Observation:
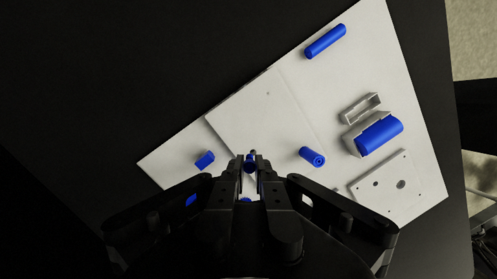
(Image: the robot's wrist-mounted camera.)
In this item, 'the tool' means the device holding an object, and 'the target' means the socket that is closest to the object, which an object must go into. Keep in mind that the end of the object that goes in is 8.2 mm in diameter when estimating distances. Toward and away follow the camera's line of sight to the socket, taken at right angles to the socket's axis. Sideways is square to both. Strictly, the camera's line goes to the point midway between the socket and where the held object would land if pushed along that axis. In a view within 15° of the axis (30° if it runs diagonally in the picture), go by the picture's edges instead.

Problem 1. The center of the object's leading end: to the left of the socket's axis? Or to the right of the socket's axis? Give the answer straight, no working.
Left
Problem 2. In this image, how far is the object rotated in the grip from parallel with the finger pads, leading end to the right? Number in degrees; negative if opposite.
0
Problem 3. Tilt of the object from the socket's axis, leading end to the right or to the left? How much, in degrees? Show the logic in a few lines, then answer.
Leading end at (249, 156)
20 mm back along its center line: (249, 164)
If it were straight, that would be at (252, 163)
The difference has a component of 2.7 px to the left
At about 0.98 px/mm, that's 2.7 / 0.98 = 2.8 mm
Its rear end leans asin(2.8 / 20) = 8° that way, so its leading end points to the right
So: 8° right
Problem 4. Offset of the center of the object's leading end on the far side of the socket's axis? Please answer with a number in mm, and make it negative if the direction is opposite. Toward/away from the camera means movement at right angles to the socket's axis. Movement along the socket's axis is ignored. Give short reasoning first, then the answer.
Leading end at (249, 156), socket at (253, 152)
Gap along the axis ≈ 29.4 mm
Pushed straight in, it lands at (246, 149)
Its miss has a component of 5.6 px nearer to the camera
Scale that way ≈ 0.71 px/mm
Offset = 5.6 / 0.71 = 7.9 mm
So: -7.9
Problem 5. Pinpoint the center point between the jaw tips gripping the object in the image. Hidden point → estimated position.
(249, 166)
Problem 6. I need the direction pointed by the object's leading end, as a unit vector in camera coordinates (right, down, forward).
[0.01, -0.27, 0.96]
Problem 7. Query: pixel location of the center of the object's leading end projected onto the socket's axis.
(257, 160)
